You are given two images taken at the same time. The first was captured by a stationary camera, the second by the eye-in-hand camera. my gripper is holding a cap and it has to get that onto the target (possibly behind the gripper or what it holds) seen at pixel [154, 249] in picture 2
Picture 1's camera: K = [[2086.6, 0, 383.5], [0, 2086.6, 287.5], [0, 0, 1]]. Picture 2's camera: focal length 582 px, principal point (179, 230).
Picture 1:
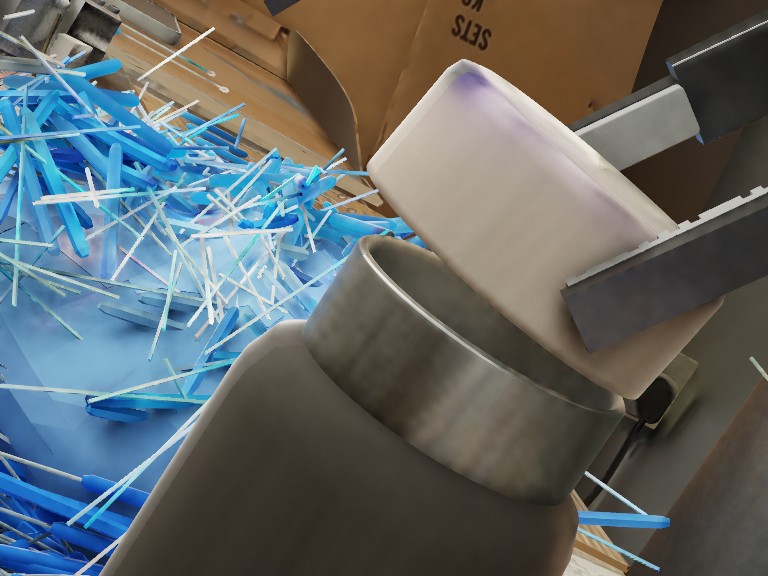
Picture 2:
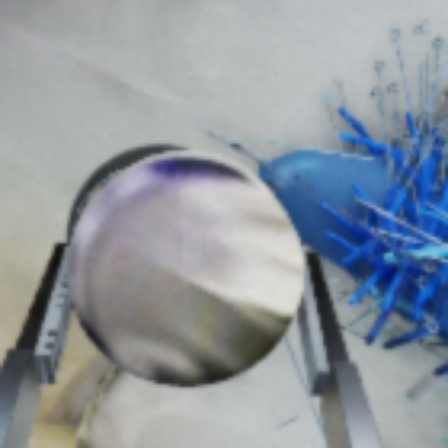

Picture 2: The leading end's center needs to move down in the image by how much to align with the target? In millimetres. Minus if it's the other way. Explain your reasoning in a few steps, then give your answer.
Leading end at (186, 254), target at (154, 249)
Gap along the axis ≈ 5.6 mm
Pushed straight on, it lands at (187, 252)
Its miss has a component of 3.6 px down in the image
Scale that way ≈ 2.95 px/mm
Offset = 3.6 / 2.95 = 1.2 mm
Final answer: -1.2
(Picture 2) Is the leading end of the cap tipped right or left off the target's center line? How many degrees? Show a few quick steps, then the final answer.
Leading end at (186, 254)
20 mm back along its center line: (184, 272)
If it were straight, that would be at (185, 263)
The difference has a component of 1.3 px left
At about 3.41 px/mm, that's 1.3 / 3.41 = 0.4 mm
Its back end leans asin(0.4 / 20) = 1° that way, so its leading end points right
Final answer: right, 1°
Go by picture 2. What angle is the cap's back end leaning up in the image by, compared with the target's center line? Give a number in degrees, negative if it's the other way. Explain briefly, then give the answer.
Leading end at (186, 254)
20 mm back along its center line: (184, 272)
If it were straight, that would be at (185, 263)
The difference has a component of 9.1 px down in the image
At about 3.38 px/mm, that's 9.1 / 3.38 = 2.7 mm
Its back end leans asin(2.7 / 20) = 8° that way, so its leading end points up in the image
Final answer: -8
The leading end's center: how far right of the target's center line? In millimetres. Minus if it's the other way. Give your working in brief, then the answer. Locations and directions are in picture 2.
Leading end at (186, 254), target at (154, 249)
Gap along the axis ≈ 5.6 mm
Pushed straight on, it lands at (187, 252)
Its miss has a component of 32.7 px right
Scale that way ≈ 2.97 px/mm
Offset = 32.7 / 2.97 = 11.0 mm
Final answer: 11.0
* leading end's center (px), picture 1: (503, 278)
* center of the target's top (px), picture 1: (495, 320)
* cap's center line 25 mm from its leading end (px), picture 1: (589, 179)
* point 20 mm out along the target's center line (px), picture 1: (553, 232)
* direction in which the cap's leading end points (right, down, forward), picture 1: [-0.64, 0.75, 0.19]
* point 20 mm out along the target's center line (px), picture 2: (149, 256)
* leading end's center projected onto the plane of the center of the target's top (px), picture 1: (487, 302)
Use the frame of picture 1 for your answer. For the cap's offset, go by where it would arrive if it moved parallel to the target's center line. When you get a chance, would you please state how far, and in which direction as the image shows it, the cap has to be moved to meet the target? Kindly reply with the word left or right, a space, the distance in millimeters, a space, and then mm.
right 3.0 mm
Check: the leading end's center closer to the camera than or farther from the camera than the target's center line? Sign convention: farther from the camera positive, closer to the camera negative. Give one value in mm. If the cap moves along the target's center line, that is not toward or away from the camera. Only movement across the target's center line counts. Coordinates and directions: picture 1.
10.7
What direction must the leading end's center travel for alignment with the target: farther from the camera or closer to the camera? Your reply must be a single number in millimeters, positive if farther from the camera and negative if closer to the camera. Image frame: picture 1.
-10.7
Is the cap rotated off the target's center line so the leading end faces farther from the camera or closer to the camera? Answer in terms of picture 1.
closer
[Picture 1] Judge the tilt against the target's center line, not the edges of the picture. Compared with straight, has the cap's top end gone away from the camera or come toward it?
Away
